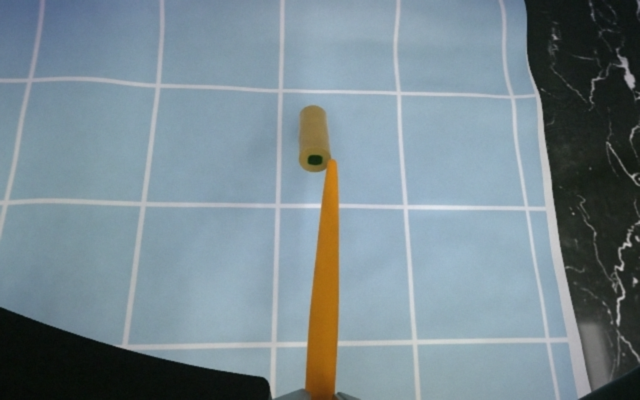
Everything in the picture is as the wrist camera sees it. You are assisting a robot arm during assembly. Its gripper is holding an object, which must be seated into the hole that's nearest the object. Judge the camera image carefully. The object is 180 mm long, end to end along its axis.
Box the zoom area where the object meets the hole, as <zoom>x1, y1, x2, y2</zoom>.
<zoom>270, 120, 370, 220</zoom>
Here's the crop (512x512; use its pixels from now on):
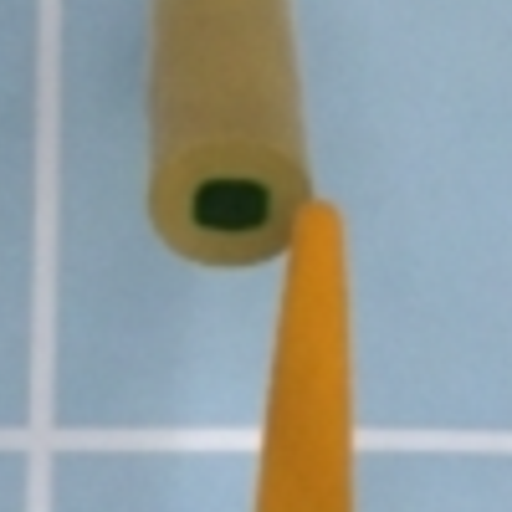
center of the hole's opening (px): (230, 206)
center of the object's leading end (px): (319, 206)
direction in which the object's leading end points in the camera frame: [0.06, -0.76, 0.65]
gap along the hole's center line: 6.6 mm
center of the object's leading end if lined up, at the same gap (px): (233, 251)
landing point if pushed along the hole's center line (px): (314, 161)
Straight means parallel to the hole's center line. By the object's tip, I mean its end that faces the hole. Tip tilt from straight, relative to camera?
3° toward the camera.
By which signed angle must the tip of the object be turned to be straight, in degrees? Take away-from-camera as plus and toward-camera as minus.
+3°
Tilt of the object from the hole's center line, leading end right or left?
right
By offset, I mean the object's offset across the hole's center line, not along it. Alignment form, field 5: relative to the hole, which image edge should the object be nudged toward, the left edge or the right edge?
Left edge
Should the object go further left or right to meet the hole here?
left
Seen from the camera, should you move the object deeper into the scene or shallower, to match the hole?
Deeper
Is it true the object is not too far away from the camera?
Yes
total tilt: 7 deg
